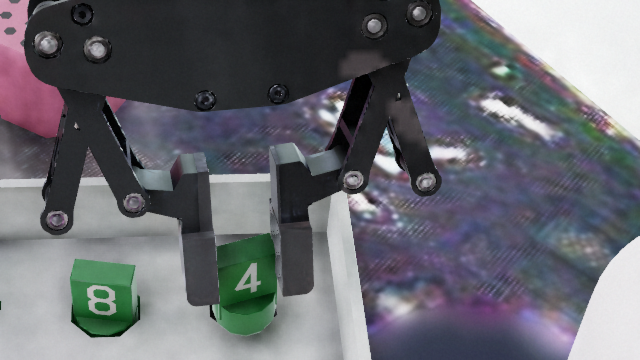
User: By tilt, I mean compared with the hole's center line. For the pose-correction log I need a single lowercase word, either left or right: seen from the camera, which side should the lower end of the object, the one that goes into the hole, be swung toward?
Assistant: left
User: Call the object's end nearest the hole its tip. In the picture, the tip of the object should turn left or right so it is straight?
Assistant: left
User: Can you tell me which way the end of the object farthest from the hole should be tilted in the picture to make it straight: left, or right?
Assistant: Right
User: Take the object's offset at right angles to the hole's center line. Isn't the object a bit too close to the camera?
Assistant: Yes
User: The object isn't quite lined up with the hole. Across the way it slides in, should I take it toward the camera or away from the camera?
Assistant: away
